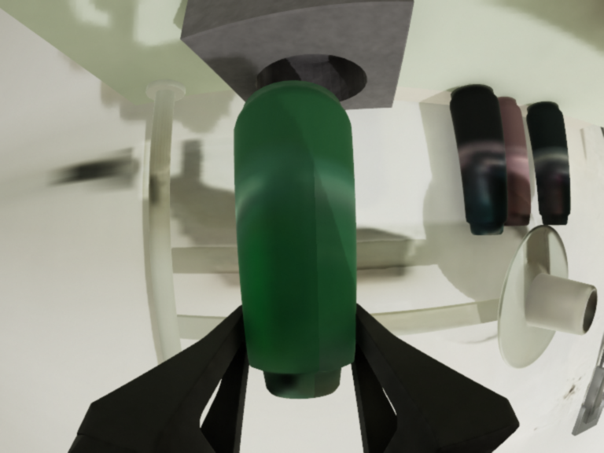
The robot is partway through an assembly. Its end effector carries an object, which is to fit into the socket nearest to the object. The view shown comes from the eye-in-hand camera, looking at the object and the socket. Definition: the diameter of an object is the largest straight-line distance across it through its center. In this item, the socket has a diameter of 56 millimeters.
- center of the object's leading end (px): (292, 116)
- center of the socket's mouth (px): (311, 84)
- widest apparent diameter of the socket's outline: 112 px
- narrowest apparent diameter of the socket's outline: 52 px
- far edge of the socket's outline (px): (310, 106)
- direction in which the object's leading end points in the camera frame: [-0.04, -0.95, 0.32]
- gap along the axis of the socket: 18 mm
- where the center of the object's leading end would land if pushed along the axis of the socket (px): (291, 84)
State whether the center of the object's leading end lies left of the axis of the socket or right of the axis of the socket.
left
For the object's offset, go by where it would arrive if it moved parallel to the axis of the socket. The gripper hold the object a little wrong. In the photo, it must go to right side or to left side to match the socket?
Right side
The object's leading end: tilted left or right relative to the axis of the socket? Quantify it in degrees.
left, 1°
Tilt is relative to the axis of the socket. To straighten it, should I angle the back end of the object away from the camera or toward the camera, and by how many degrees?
Away from the camera, 18 degrees
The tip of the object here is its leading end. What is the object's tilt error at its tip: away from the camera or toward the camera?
The tip is off by 18° away from the camera.
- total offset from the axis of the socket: 10 mm
